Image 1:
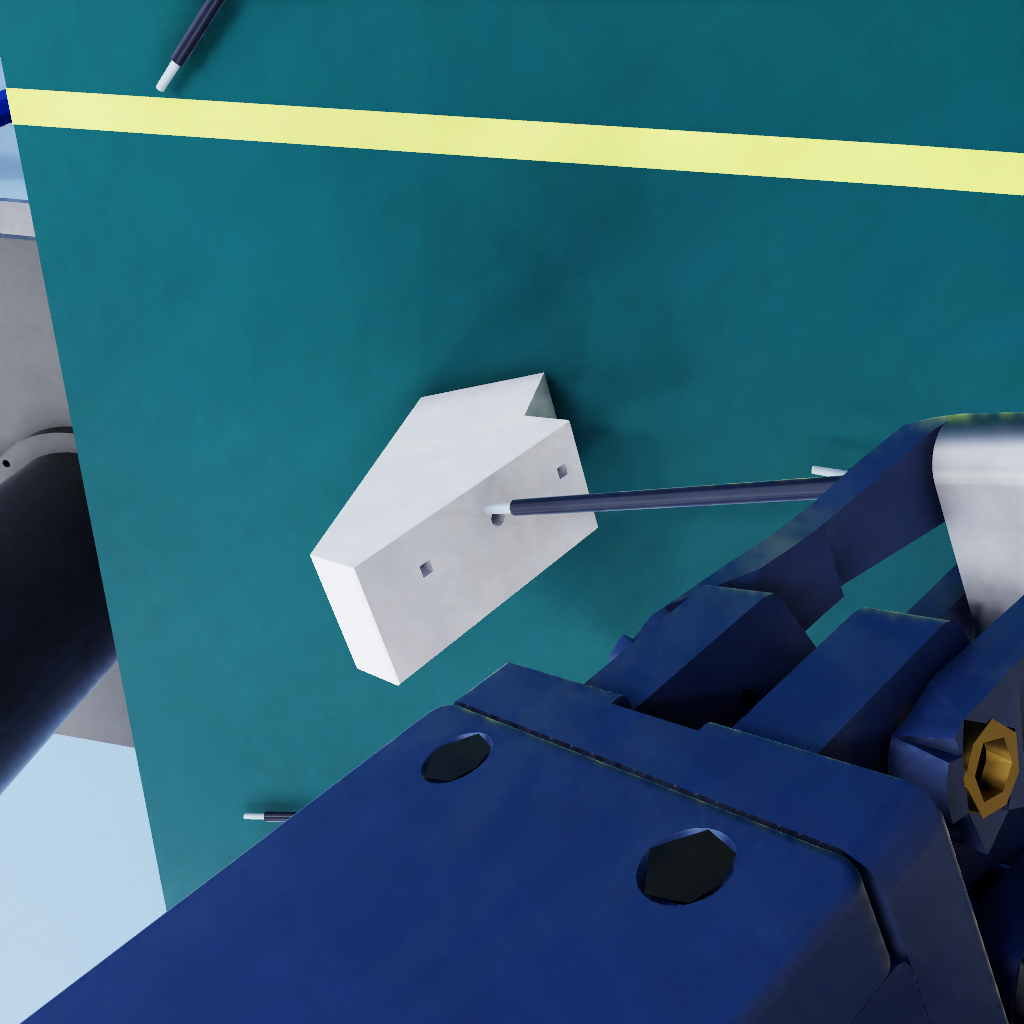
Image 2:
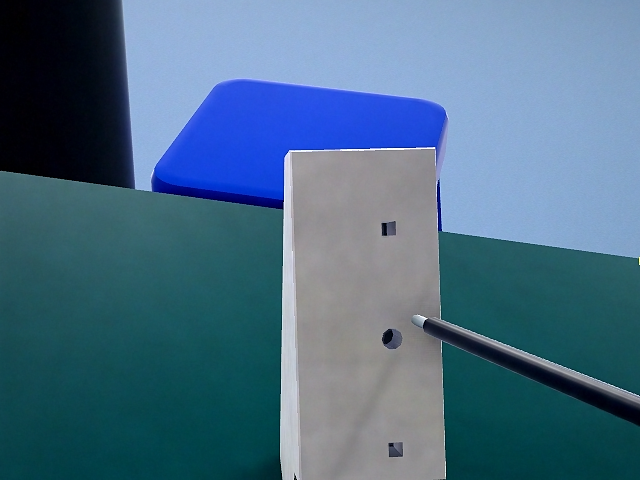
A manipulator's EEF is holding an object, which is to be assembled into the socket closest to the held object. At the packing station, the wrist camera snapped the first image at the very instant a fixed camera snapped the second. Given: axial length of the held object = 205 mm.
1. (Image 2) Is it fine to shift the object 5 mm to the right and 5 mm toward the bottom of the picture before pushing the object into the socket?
Not yet. That move goes the wrong way. Tilt the object's tail end 9° to the left and 5° toward the top of the picture, pivoting on its leading end. Move the object 5 mm to the left and 5 mm toward the bottom of the picture. Then slide it straight in.
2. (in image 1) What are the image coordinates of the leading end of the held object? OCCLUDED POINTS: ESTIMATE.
(487, 509)
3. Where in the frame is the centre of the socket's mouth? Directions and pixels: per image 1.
(498, 517)
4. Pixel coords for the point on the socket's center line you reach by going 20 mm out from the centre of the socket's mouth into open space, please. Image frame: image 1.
(554, 529)
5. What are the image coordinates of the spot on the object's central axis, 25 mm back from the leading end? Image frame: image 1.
(560, 504)
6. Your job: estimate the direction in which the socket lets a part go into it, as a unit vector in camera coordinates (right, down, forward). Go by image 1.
[-0.69, -0.14, 0.71]
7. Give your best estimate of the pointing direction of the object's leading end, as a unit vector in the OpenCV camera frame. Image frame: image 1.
[-0.70, 0.04, 0.72]
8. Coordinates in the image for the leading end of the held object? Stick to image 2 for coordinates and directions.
(416, 319)
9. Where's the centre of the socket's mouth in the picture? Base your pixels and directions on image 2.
(392, 338)
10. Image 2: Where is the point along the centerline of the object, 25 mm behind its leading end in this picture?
(457, 336)
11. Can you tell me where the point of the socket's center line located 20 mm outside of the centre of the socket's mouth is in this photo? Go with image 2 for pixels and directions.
(407, 346)
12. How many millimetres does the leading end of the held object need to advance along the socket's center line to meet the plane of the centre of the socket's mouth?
3 mm
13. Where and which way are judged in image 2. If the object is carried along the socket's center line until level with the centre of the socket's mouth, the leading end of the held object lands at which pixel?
(413, 319)
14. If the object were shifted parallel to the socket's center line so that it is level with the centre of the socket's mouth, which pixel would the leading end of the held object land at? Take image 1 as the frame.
(480, 508)
